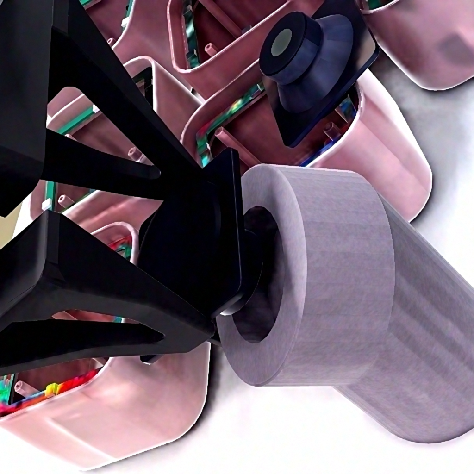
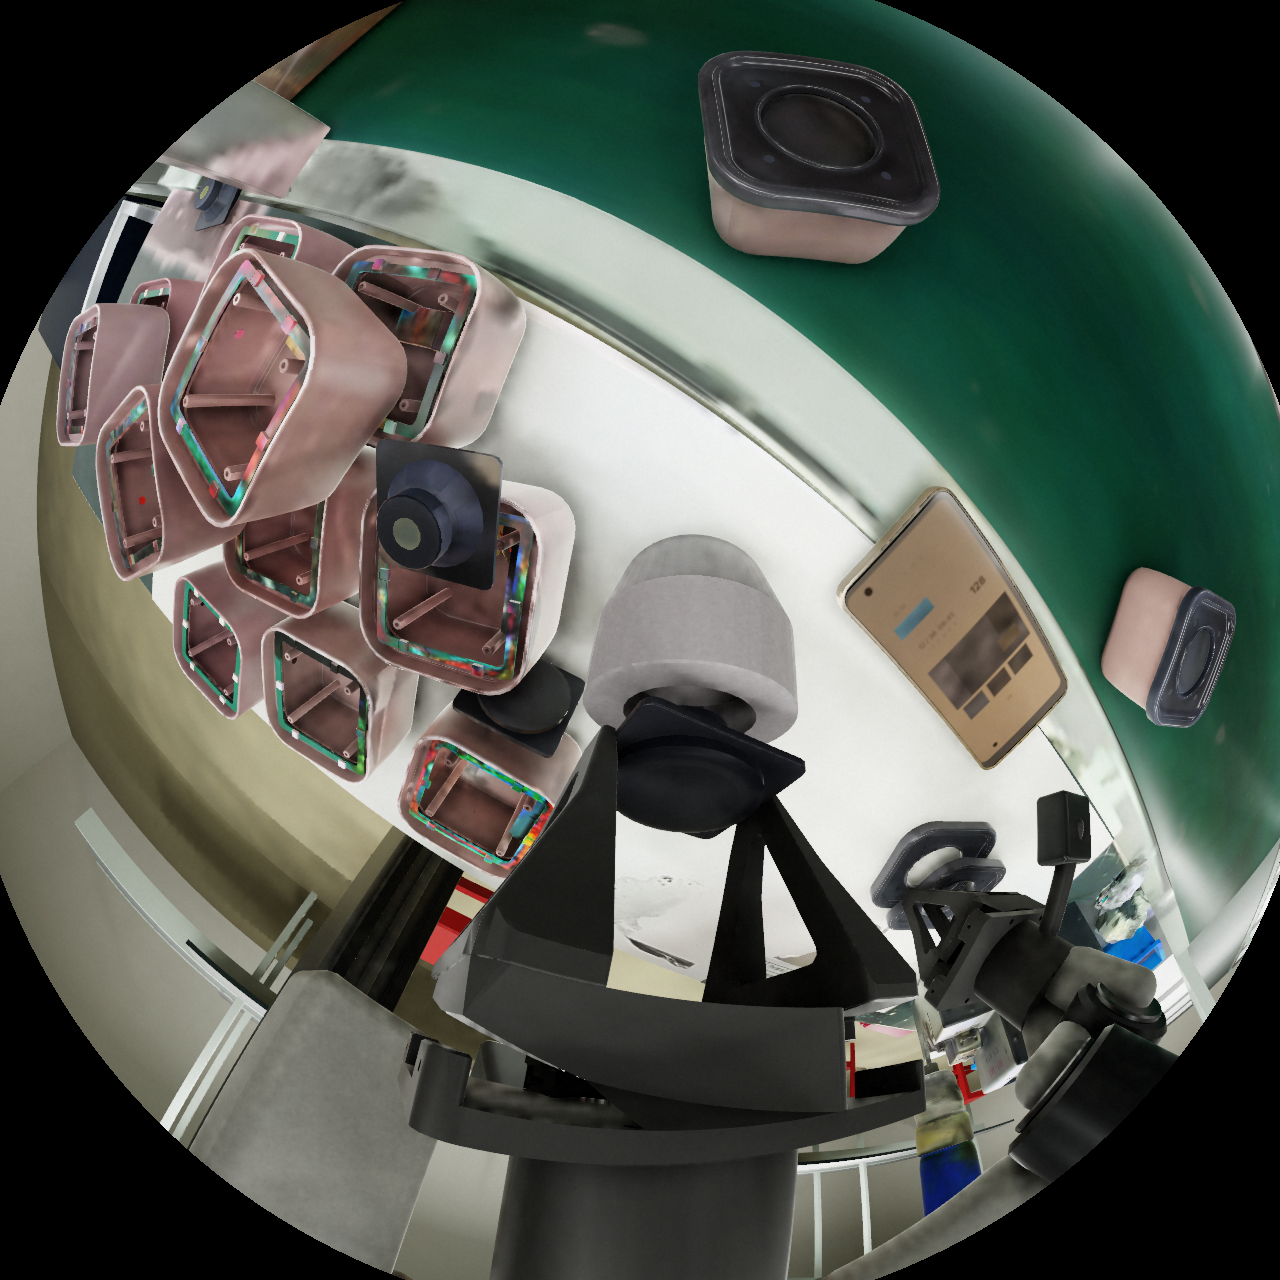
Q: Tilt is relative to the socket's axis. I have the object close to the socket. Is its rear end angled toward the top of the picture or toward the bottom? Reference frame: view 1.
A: Top
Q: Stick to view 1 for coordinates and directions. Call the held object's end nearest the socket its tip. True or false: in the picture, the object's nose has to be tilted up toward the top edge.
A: True
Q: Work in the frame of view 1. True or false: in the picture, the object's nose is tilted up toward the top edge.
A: False
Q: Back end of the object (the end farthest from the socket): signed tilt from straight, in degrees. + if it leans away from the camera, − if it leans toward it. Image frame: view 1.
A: -10°
